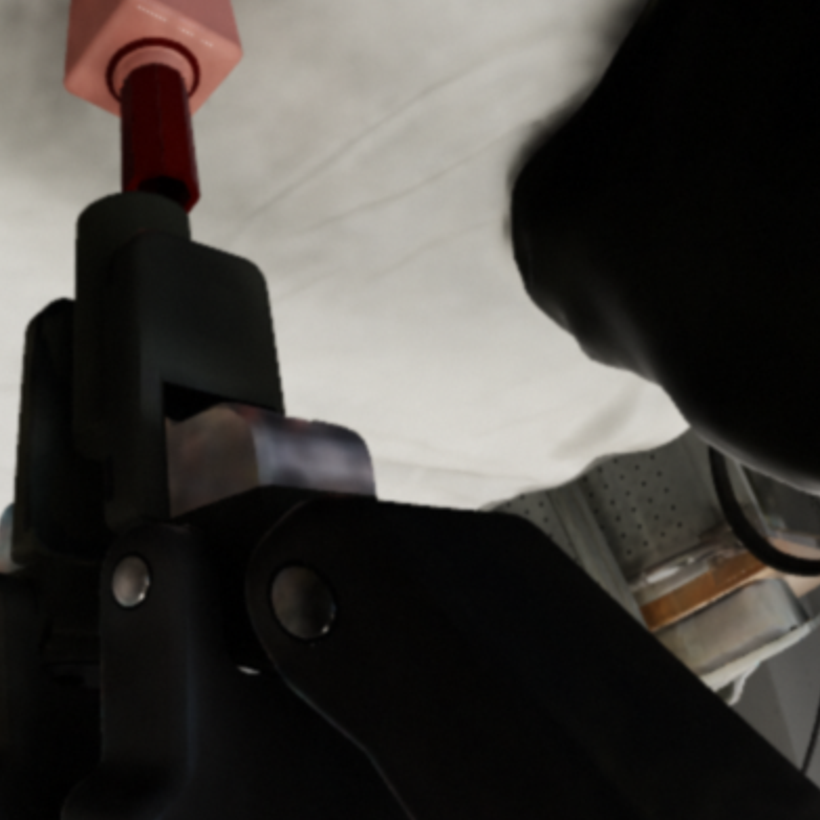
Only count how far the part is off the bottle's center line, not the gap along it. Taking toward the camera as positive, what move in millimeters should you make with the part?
-4.2 mm

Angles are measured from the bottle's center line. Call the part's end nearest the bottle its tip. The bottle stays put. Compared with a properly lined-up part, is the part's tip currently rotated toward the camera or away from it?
The tip is rotated 5° toward the camera.

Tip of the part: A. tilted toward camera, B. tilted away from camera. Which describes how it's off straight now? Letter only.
A

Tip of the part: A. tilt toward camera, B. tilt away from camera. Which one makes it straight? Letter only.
B

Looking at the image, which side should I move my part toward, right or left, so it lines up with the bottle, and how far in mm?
Right, 4.6 mm
